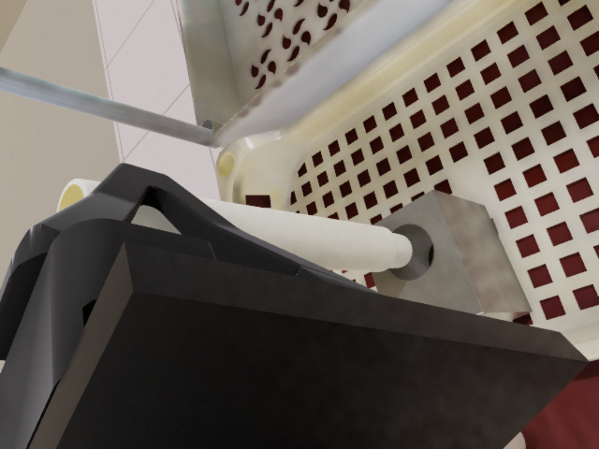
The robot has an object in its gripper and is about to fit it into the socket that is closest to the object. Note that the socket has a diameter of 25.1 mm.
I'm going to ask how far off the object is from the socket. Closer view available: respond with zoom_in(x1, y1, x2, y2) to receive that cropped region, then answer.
zoom_in(230, 140, 450, 360)
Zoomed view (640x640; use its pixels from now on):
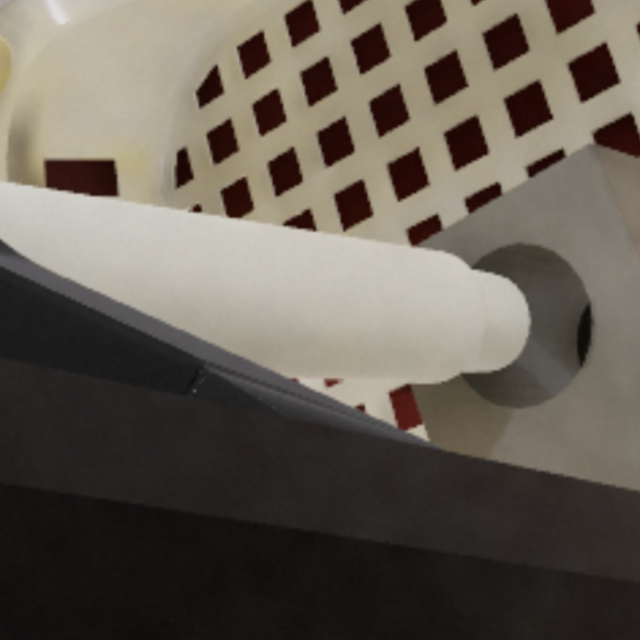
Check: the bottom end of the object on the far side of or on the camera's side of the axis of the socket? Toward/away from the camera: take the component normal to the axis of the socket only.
far side
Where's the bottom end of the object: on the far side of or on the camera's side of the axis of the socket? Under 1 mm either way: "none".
far side
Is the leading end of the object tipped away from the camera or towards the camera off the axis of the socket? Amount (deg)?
towards, 0.8 degrees
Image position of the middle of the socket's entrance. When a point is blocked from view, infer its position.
(517, 325)
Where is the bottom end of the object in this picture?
(487, 322)
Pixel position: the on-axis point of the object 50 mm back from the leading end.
(266, 300)
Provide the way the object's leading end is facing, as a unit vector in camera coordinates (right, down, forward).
[0.70, 0.09, 0.71]
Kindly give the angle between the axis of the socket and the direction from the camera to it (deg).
32.1 degrees
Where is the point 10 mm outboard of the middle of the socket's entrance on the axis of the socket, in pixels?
(481, 320)
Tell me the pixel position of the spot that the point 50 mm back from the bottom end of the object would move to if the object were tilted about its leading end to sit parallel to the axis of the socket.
(271, 294)
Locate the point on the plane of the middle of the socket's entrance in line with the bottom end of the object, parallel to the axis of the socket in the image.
(503, 324)
